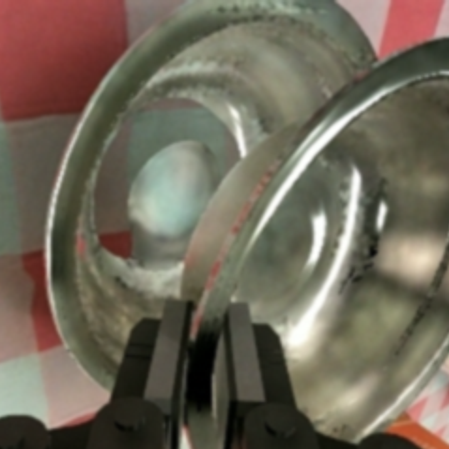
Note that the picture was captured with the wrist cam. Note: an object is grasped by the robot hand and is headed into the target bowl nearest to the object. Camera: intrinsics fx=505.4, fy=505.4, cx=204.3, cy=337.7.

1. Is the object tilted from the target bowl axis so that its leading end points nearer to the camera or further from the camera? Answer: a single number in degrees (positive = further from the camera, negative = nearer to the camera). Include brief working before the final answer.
If it were straight, the object would be seen about 51° from end-on
It's seen about 51° from end-on
Its back end leans 51 - 51 = 0°
So: 0
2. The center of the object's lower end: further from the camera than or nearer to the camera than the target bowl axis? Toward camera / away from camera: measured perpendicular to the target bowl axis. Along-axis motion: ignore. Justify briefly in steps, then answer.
Leading end at (275, 252), target bowl at (247, 238)
Gap along the axis ≈ 1.6 mm
Pushed straight in, it lands at (272, 250)
Its miss has a component of 27.3 px further from the camera
Scale that way ≈ 1.97 px/mm
Offset = 27.3 / 1.97 = 13.9 mm
So: Further
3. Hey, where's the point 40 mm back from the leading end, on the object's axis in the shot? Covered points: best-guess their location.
(370, 304)
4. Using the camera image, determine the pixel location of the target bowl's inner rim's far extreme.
(334, 286)
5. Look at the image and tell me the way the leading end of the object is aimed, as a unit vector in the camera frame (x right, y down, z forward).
[-0.59, -0.48, 0.65]
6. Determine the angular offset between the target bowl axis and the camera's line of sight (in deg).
48 degrees
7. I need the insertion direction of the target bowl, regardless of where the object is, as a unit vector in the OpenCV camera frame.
[-0.59, -0.49, 0.64]
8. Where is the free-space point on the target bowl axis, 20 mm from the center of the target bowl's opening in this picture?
(291, 262)
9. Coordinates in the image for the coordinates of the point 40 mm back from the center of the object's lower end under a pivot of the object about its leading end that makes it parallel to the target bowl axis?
(370, 305)
